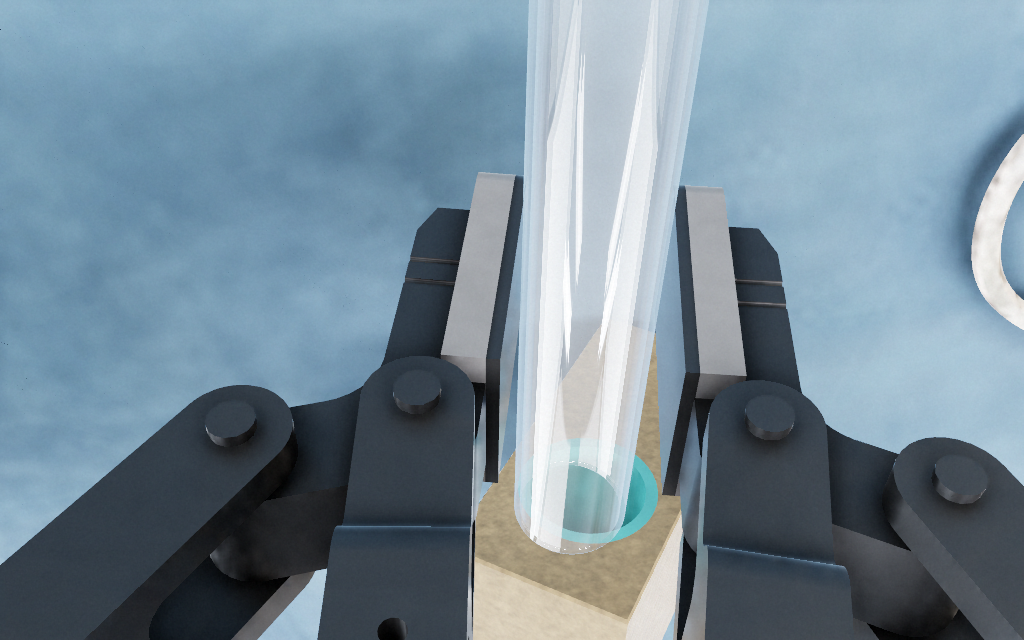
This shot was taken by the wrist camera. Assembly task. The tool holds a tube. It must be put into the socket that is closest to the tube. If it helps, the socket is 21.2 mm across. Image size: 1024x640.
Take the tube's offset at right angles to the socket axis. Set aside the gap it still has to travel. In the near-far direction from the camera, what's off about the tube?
It's too near the camera.
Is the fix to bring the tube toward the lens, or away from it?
Away from the lens, 6.3 mm.
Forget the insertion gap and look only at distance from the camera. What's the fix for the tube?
Move it away from the camera.
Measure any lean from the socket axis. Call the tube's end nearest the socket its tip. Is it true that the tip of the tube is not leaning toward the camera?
Yes
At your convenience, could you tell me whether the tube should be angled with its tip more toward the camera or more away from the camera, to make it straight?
Toward
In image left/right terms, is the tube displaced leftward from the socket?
Yes
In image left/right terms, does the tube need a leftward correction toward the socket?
No
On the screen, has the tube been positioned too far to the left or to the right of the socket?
It has been positioned too far to the left.
